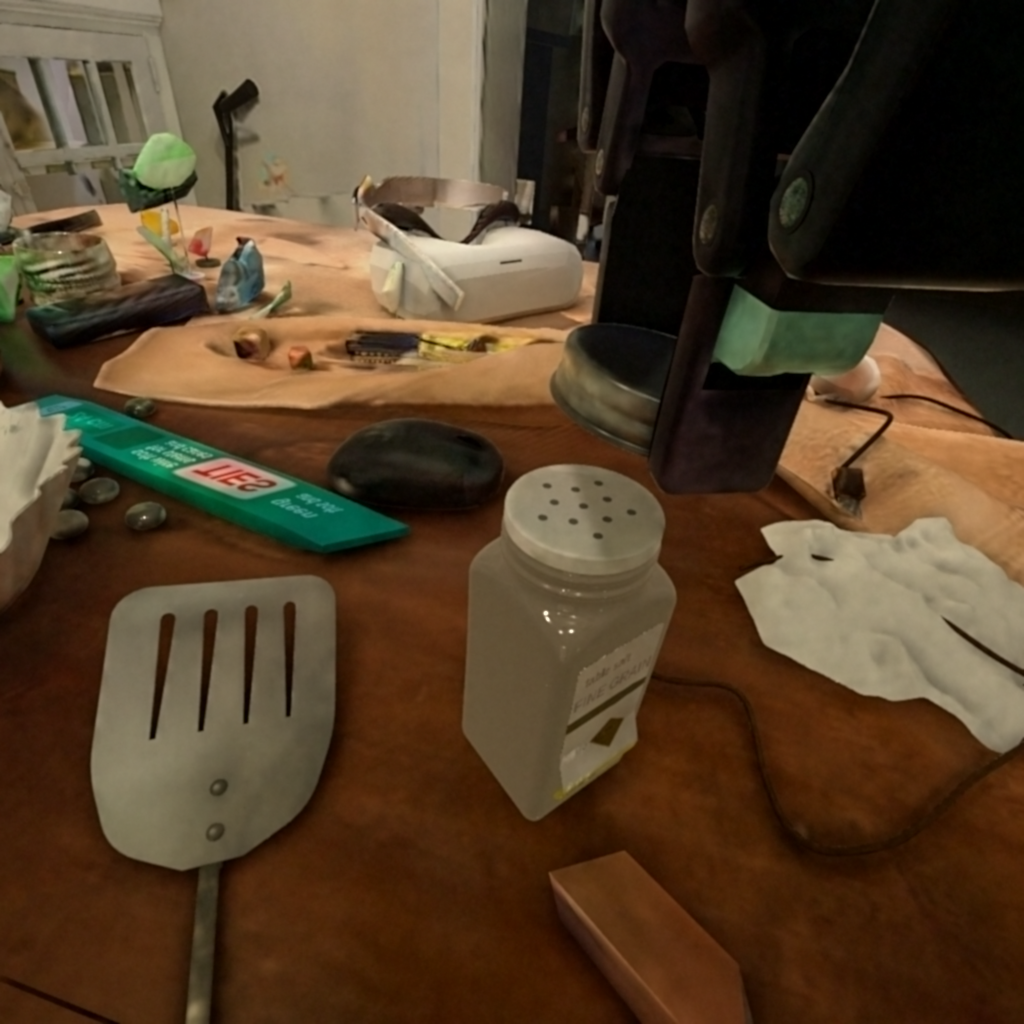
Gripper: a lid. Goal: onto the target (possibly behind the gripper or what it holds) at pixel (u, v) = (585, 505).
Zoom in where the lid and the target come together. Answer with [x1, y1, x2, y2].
[380, 260, 830, 710]
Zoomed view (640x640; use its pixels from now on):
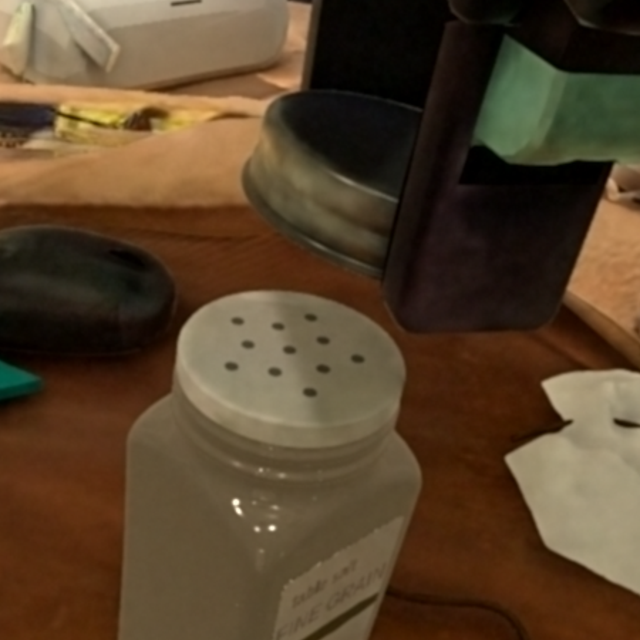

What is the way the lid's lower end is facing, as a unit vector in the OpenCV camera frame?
[-0.23, 0.79, 0.57]

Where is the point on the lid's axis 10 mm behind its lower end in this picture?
x=407, y=155

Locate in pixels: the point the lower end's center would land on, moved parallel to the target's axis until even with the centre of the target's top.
x=349, y=359

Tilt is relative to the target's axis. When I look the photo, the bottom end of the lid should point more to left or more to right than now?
right

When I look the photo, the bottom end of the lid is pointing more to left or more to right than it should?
left

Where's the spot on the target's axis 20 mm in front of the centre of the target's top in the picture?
x=310, y=246

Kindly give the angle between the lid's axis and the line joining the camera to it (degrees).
68

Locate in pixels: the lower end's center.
x=382, y=216

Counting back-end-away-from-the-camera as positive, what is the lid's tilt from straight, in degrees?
3 degrees

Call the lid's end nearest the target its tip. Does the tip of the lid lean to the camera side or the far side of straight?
It leans to the camera side, by 3°.
